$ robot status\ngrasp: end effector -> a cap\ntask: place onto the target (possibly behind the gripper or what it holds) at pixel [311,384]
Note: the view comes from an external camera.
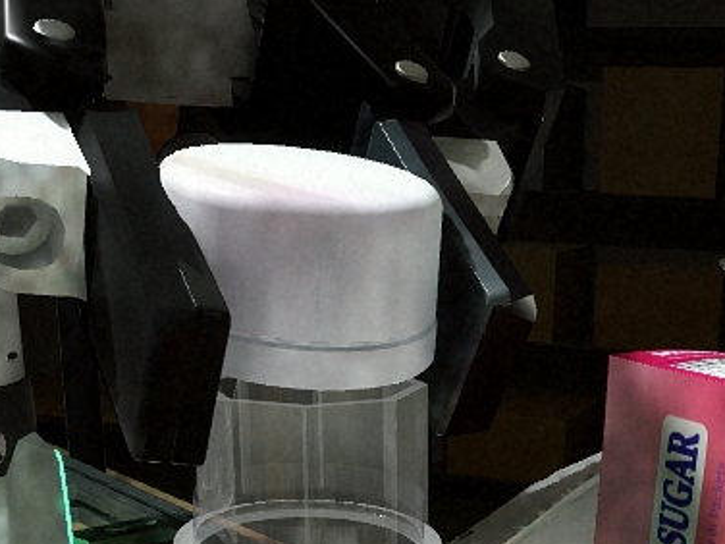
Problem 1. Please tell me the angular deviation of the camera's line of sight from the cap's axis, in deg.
70.4
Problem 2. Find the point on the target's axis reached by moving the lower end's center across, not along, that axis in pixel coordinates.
(310, 345)
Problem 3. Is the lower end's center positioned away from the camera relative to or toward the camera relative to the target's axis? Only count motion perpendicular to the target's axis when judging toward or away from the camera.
away
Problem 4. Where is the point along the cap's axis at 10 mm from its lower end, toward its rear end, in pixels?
(302, 257)
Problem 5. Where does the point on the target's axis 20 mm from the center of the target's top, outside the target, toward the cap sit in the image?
(306, 205)
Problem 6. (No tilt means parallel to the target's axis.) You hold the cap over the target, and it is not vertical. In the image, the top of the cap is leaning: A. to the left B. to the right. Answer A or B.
B
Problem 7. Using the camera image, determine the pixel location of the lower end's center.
(297, 341)
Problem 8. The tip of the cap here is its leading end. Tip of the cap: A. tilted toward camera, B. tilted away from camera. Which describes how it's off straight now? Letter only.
B
